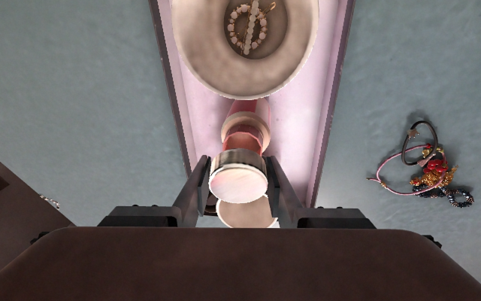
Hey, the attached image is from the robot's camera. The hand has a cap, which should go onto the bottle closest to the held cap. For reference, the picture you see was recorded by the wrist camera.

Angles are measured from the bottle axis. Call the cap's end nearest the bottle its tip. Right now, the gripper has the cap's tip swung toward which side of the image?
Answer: Left
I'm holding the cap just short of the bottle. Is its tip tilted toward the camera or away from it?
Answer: Toward the camera.
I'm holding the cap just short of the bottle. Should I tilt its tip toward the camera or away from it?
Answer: Away from the camera.
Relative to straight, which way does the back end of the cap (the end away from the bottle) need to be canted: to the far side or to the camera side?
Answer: Camera side
